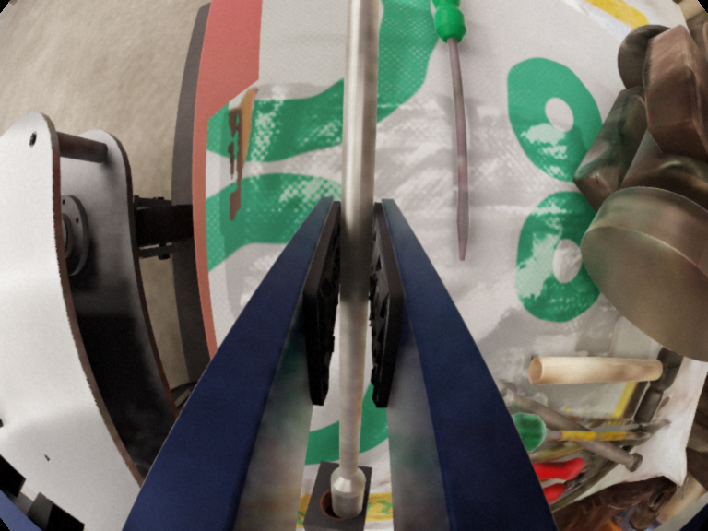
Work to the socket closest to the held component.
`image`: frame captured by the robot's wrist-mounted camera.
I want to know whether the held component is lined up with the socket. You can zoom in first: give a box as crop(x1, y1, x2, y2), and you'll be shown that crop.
crop(300, 421, 410, 531)
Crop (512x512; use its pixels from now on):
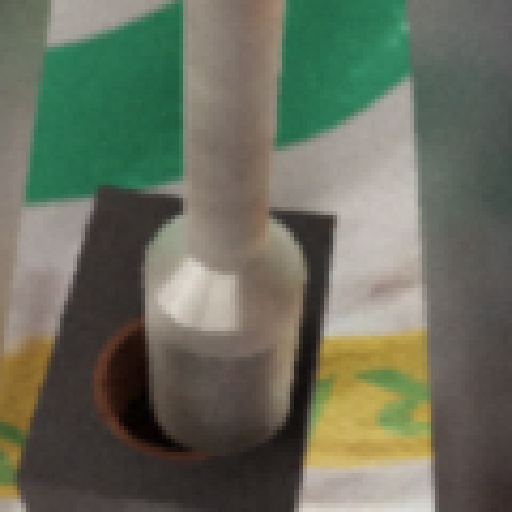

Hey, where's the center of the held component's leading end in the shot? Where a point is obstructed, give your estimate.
[220, 398]

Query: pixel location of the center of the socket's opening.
[185, 382]

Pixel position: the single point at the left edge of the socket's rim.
[102, 383]

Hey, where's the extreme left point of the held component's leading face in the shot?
[151, 400]

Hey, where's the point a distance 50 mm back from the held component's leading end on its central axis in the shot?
[226, 207]

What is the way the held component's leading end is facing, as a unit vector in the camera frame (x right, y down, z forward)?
[-0.03, 0.93, 0.36]

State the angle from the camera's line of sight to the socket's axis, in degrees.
25°

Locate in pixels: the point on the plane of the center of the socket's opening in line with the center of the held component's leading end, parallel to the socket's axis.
[220, 402]

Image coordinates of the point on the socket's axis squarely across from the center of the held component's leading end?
[185, 378]

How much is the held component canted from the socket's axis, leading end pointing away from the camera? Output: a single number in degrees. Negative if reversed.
1

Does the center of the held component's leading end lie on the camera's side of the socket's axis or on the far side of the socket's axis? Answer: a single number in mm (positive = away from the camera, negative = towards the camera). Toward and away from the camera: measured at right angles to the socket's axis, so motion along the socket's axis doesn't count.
-3

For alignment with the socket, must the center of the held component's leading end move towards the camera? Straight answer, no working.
No

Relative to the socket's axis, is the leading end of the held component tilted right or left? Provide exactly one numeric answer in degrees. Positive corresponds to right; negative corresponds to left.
-1
